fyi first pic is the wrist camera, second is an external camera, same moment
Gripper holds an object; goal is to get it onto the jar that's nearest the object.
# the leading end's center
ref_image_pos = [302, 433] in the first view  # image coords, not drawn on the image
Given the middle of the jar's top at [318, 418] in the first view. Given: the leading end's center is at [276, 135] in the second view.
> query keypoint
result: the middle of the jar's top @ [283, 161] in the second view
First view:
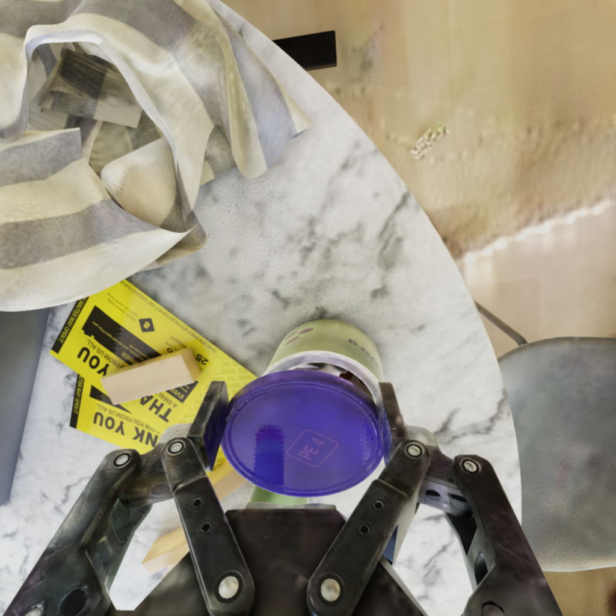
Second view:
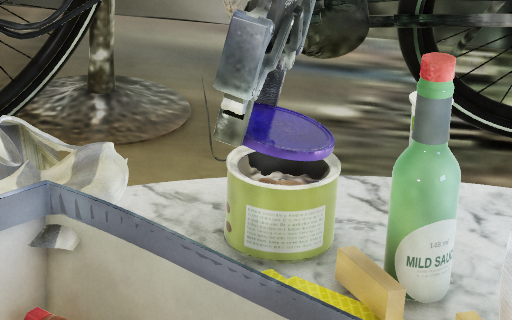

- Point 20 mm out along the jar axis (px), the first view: [315, 439]
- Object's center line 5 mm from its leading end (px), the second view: [277, 129]
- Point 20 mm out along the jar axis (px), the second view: [285, 137]
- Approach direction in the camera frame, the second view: [-0.05, 0.91, 0.41]
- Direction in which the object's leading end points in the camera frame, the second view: [-0.25, 0.90, 0.36]
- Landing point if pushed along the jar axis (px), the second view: [274, 163]
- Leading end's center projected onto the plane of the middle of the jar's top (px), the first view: [308, 409]
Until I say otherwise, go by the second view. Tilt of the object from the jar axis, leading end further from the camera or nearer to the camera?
Nearer
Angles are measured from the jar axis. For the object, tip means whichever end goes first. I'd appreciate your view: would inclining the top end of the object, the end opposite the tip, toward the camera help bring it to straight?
Yes
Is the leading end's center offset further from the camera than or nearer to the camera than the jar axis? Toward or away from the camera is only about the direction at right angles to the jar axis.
Nearer
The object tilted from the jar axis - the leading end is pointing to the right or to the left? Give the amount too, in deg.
Left, 12 degrees
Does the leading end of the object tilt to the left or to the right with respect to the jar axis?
Left
